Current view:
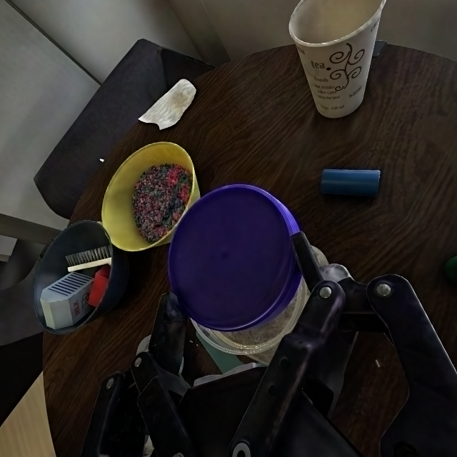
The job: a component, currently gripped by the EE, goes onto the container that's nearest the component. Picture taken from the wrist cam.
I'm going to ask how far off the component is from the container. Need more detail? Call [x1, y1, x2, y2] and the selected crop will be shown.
[100, 120, 370, 390]
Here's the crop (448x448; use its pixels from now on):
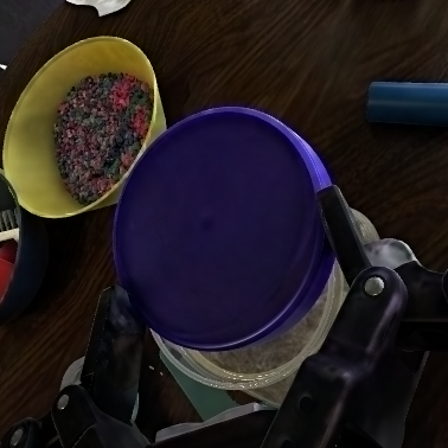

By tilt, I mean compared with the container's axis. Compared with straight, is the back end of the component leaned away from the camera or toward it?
Away from the camera

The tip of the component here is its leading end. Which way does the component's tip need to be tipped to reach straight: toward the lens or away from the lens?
Away from the lens, by 4°.

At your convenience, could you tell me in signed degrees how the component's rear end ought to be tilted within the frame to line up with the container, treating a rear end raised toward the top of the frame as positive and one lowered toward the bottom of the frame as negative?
+4°

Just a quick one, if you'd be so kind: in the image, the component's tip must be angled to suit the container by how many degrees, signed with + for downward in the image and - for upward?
+4°

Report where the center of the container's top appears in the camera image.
(227, 273)

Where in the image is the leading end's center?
(224, 226)

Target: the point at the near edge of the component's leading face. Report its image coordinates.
(335, 264)

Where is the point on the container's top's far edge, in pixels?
(147, 240)

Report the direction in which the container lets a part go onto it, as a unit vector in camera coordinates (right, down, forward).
[0.42, 0.29, 0.86]

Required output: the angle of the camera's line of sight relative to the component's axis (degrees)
30

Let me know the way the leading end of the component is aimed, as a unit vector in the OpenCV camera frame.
[0.49, 0.24, 0.84]

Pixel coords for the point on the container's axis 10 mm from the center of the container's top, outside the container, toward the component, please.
(218, 270)

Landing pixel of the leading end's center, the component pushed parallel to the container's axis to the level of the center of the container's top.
(233, 230)

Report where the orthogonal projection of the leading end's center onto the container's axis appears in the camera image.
(218, 270)

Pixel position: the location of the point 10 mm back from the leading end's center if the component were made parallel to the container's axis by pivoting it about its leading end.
(214, 221)
